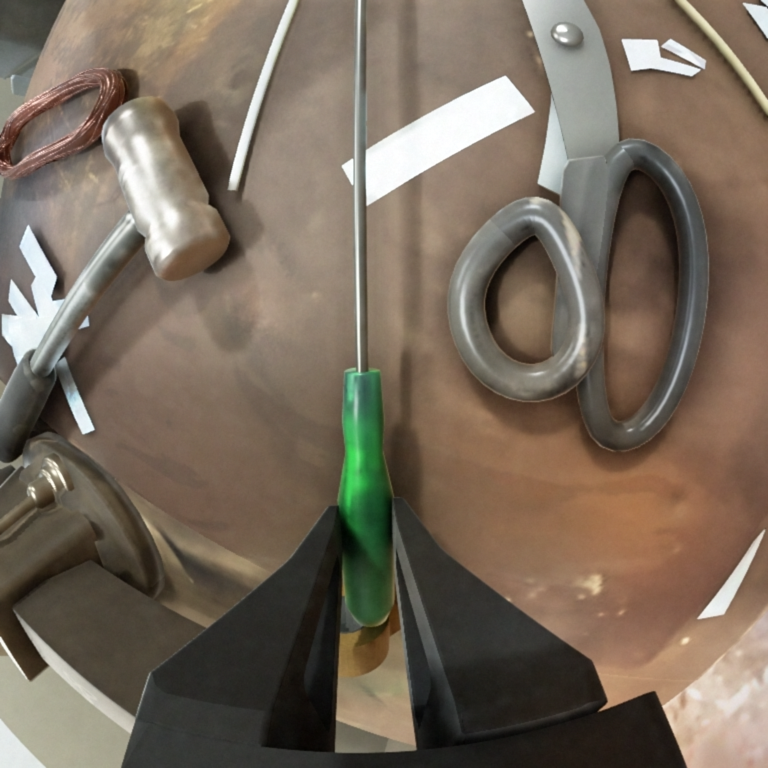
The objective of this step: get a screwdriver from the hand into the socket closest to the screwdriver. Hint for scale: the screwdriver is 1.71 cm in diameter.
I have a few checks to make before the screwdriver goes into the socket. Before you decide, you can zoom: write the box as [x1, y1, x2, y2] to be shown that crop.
[260, 440, 480, 660]
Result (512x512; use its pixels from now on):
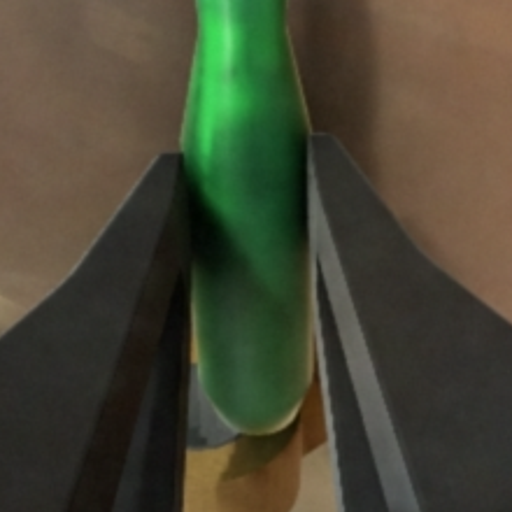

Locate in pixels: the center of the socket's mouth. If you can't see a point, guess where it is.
[197, 405]

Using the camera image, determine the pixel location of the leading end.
[257, 409]

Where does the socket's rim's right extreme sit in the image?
[253, 403]

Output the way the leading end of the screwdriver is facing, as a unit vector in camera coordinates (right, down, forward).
[0.01, 0.97, 0.26]

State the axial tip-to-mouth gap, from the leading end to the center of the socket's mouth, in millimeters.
1.3 mm

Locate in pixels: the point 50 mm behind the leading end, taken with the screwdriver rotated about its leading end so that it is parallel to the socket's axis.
[254, 152]

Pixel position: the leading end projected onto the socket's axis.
[196, 400]

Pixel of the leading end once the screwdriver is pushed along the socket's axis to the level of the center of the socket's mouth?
[257, 414]

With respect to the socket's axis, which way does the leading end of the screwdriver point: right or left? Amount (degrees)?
right, 1°

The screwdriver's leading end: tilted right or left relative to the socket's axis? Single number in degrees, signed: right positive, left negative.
1

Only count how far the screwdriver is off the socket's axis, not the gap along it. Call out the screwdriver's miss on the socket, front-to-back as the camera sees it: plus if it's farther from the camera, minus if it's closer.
-2.4 mm

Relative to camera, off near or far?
Near

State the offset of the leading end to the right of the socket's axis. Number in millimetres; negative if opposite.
9.4
